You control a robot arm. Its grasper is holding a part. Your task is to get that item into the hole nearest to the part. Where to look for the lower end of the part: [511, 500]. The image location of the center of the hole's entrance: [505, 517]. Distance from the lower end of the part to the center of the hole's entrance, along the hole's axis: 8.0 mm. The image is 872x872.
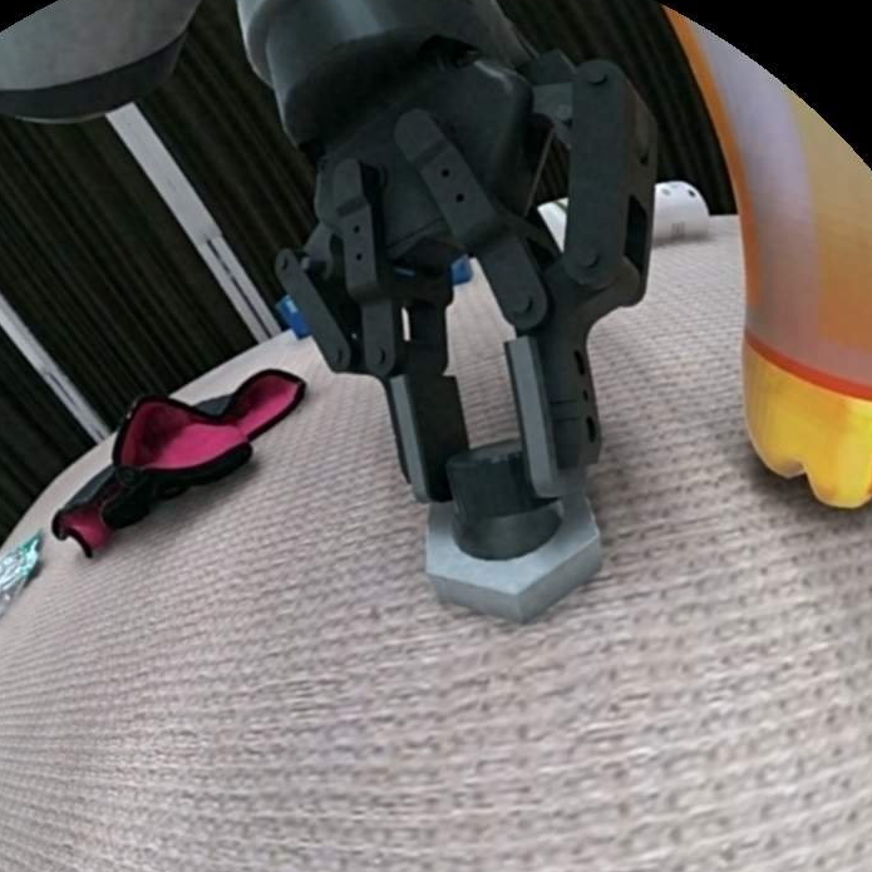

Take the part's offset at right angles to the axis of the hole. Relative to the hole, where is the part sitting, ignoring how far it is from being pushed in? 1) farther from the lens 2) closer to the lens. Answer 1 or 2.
2
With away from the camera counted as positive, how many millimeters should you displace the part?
2.6 mm
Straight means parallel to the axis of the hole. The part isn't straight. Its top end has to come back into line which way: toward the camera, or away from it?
toward
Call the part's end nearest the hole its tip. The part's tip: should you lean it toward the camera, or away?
away
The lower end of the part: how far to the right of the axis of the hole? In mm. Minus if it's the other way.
3.0
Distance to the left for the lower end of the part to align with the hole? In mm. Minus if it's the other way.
3.0
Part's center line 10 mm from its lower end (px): [503, 465]
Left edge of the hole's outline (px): [451, 533]
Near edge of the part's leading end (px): [518, 514]
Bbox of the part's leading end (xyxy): [457, 484, 565, 519]
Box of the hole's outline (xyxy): [451, 480, 563, 561]
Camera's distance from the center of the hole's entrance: 14.1 cm
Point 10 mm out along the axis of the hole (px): [497, 492]
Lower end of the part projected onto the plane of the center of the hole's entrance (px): [517, 520]
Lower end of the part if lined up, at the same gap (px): [499, 497]
